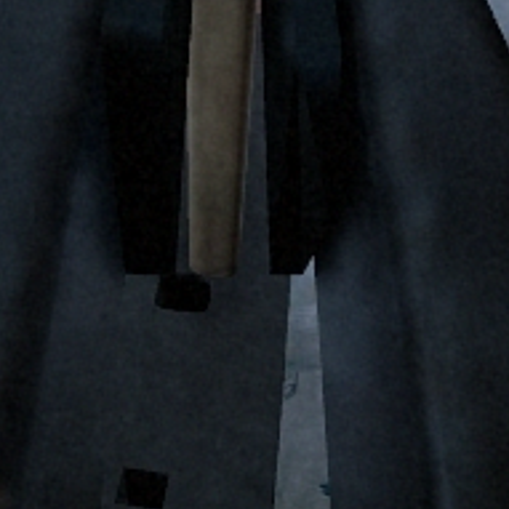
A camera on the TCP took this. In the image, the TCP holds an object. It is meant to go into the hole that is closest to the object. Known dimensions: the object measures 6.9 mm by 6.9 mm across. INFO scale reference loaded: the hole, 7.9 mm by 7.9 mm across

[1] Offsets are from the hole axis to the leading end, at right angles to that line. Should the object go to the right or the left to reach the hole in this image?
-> The left
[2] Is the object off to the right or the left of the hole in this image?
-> The right
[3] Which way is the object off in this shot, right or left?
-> It's off to the right.
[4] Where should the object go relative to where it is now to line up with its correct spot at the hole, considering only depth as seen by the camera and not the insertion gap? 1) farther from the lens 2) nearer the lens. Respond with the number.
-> 2
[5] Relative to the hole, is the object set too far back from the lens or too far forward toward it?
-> Too far back from the lens, 2.2 mm.
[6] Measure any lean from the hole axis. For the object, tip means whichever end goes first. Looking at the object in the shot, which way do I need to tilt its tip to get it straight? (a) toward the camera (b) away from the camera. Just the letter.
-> a
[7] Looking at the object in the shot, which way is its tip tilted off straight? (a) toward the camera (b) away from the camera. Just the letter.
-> b
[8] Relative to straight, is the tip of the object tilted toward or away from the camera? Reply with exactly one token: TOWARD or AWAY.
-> AWAY
